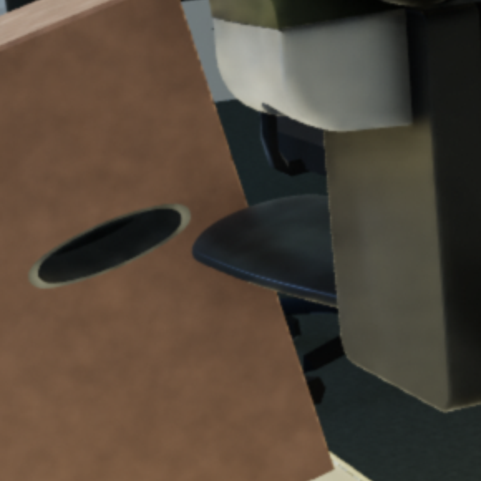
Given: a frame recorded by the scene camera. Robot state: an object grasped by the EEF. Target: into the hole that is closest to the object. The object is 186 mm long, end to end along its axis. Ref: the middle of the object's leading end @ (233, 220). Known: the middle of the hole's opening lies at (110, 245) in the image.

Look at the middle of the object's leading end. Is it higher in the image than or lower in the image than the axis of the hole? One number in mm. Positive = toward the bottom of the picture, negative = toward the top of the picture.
-6.7
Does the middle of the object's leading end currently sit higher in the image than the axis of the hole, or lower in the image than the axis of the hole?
higher
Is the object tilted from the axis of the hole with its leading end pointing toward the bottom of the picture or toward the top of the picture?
down
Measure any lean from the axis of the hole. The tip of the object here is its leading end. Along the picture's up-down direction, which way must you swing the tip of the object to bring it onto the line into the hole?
Upward
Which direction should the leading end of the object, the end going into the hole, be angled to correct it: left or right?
right
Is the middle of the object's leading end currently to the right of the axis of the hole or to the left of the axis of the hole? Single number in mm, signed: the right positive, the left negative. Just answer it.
11.9
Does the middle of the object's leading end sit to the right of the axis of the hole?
yes
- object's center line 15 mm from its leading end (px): (279, 234)
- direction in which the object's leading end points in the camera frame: [-0.27, -0.11, 0.96]
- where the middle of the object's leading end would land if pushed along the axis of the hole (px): (189, 195)
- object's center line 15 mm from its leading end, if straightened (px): (276, 245)
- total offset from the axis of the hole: 13.7 mm
